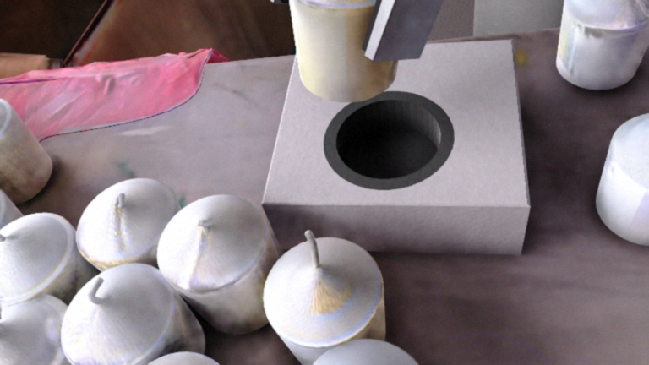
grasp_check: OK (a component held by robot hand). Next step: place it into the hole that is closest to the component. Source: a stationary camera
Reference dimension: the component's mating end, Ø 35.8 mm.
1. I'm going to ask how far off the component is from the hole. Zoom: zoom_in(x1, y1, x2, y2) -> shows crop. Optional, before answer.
zoom_in(250, 0, 510, 260)
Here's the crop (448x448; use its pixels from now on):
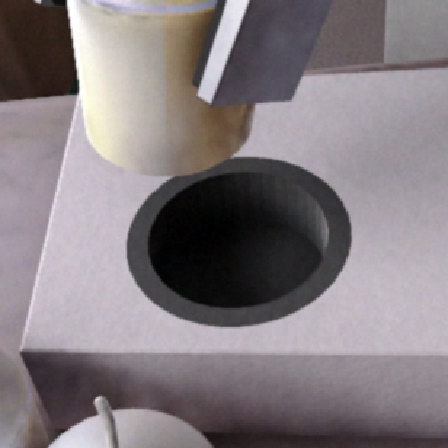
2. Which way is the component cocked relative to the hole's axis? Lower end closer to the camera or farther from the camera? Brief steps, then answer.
Lower end at [168, 129]
20 mm back along its center line: [166, 45]
If it were straight, that would be at [154, 52]
The difference has a component of 5.9 px farther from the camera
At about 3.28 px/mm, that's 5.9 / 3.28 = 1.8 mm
Its back end leans asin(1.8 / 20) = 5° that way, so its lower end points closer to the camera
=> closer
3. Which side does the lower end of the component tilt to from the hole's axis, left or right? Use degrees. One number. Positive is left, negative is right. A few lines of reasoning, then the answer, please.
Lower end at [168, 129]
20 mm back along its center line: [166, 45]
If it were straight, that would be at [154, 52]
The difference has a component of 12.9 px right
At about 5.23 px/mm, that's 12.9 / 5.23 = 2.5 mm
Its back end leans asin(2.5 / 20) = 7° that way, so its lower end points left
=> 7
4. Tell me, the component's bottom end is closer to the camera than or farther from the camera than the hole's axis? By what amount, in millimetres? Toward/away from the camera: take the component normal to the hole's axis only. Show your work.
Lower end at [168, 129], hole at [236, 236]
Gap along the axis ≈ 26.6 mm
Pushed straight in, it lands at [184, 216]
Its miss has a component of 28.2 px farther from the camera
Scale that way ≈ 3.3 px/mm
Offset = 28.2 / 3.3 = 8.5 mm
=> farther, 8.5 mm
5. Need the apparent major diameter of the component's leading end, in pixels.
160 px
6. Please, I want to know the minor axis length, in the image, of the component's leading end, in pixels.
97 px
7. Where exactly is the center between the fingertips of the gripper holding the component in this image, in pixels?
[158, 43]
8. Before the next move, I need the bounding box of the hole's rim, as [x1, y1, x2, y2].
[148, 171, 327, 308]
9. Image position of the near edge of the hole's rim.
[249, 306]
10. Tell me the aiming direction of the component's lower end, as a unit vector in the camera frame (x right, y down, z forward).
[0.05, 0.68, 0.73]
